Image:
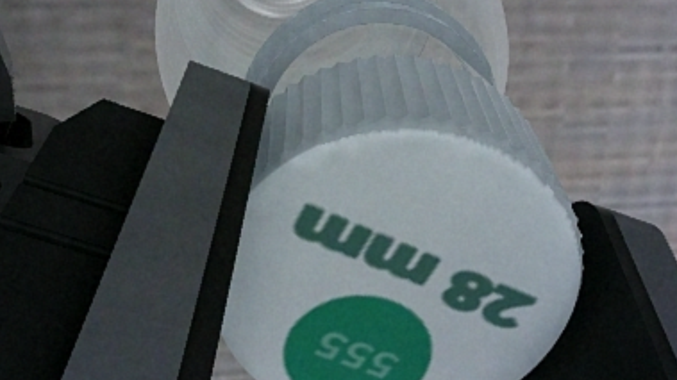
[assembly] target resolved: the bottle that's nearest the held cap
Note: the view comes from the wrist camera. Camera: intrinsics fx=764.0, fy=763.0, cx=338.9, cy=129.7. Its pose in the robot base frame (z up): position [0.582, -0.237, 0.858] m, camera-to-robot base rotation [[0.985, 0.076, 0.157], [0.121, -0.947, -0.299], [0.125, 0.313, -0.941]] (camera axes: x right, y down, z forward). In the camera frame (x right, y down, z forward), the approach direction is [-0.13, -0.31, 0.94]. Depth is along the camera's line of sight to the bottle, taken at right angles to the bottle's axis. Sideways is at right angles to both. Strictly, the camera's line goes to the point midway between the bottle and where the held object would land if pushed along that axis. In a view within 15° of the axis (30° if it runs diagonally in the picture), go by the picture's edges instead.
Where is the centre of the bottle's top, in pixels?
(395, 174)
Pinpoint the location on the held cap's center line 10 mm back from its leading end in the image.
(396, 270)
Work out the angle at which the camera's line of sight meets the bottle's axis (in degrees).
24.5
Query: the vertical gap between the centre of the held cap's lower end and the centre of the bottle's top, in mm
5
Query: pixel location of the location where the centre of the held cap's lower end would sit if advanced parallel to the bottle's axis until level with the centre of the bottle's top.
(375, 185)
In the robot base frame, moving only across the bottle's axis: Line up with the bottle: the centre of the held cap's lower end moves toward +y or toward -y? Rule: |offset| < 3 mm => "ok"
ok
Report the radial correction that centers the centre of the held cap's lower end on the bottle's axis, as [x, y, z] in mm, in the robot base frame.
[1.9, 1.3, 0.0]
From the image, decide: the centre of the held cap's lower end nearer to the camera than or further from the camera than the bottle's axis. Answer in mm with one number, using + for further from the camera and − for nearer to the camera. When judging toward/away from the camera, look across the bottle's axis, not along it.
0
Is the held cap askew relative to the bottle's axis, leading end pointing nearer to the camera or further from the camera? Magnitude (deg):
5.3° nearer
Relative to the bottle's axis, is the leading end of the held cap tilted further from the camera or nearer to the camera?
Nearer
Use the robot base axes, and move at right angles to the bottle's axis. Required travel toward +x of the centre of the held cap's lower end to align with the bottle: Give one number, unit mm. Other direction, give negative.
2
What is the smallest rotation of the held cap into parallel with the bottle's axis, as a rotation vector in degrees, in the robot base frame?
[-9, 4, 0]
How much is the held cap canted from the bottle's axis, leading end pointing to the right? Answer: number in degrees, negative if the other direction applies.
7.7
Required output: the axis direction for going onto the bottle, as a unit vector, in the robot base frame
[0.00, 0.00, -1.00]
